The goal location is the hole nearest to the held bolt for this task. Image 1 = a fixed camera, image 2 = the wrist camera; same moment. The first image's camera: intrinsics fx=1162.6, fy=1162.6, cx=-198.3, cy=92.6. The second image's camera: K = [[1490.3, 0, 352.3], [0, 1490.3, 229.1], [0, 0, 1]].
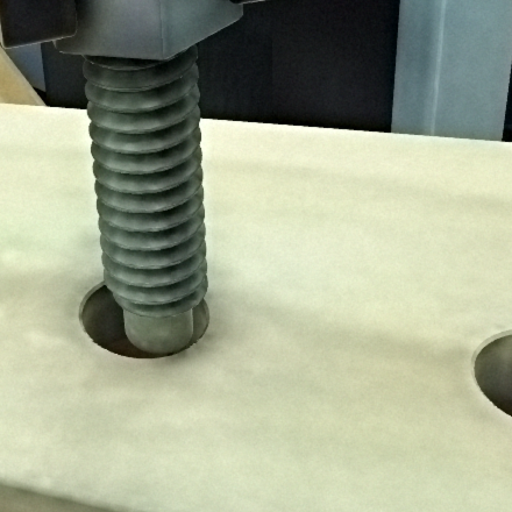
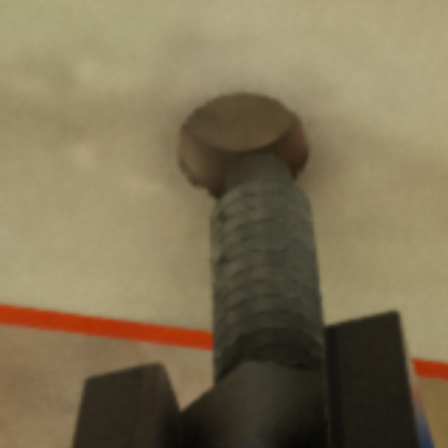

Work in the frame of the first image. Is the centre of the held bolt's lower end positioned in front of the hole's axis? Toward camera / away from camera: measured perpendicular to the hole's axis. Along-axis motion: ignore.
yes
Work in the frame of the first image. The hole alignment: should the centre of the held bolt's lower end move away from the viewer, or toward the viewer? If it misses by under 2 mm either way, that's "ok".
away
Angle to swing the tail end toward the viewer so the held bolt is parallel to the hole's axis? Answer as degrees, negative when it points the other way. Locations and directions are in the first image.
1
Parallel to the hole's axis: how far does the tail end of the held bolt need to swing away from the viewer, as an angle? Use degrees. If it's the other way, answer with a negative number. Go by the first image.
-1
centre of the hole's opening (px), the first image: (143, 313)
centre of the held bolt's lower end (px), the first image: (159, 333)
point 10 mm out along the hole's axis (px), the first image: (138, 246)
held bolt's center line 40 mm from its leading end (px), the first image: (136, 23)
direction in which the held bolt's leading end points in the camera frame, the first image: [0.20, 0.85, 0.48]
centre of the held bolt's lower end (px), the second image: (258, 178)
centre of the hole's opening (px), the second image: (243, 149)
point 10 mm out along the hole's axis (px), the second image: (246, 202)
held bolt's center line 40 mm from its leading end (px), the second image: (275, 428)
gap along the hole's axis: 0 mm
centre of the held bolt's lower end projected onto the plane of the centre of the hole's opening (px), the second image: (258, 176)
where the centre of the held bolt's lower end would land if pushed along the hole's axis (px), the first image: (159, 335)
